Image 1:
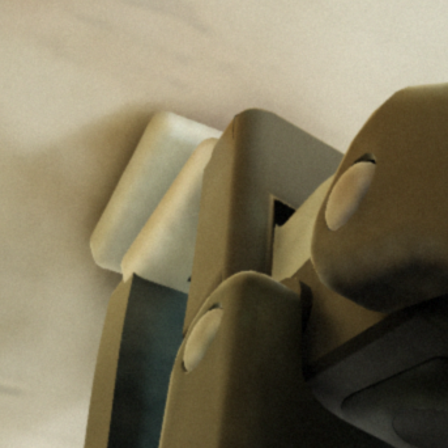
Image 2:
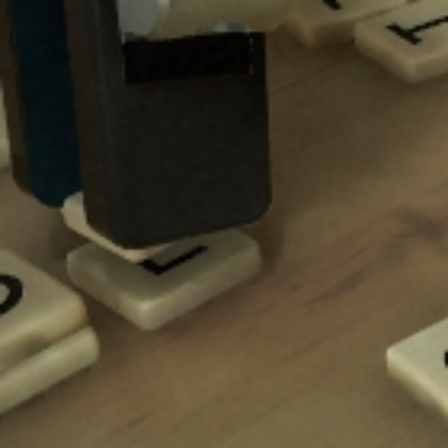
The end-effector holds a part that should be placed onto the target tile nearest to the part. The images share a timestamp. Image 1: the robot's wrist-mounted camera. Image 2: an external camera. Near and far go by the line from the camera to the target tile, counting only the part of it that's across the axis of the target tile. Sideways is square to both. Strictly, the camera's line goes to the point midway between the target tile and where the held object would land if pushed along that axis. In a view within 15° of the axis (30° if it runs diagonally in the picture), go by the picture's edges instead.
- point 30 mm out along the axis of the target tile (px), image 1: [265, 387]
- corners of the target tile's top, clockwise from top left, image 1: [163, 123], [315, 180], [238, 313], [88, 267]
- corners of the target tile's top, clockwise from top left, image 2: [58, 253], [180, 193], [263, 240], [140, 307]
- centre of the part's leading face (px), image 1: [236, 230]
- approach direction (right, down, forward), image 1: [-0.28, -0.54, 0.79]
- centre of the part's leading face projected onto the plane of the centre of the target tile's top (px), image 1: [222, 195]
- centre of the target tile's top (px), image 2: [161, 247]
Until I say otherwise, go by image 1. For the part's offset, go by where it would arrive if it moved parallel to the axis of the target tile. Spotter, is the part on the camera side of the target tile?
Yes
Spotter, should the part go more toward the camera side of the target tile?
No
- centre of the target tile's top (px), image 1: [203, 223]
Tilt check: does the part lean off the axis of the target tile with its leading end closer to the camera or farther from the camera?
closer
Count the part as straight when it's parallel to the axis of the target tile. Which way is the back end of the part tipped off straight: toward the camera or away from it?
The back end is tipped away from the camera.
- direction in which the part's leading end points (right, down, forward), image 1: [-0.24, -0.64, 0.73]
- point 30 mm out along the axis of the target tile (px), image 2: [107, 42]
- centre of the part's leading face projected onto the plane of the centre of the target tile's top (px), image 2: [176, 259]
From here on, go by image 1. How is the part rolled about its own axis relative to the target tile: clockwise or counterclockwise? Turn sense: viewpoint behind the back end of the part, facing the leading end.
clockwise
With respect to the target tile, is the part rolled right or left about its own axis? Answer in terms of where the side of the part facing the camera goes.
right
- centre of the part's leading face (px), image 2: [164, 211]
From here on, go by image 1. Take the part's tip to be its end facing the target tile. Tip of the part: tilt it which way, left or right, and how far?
4° to the left
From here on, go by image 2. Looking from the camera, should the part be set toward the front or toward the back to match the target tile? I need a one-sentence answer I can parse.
It should be set toward the back.
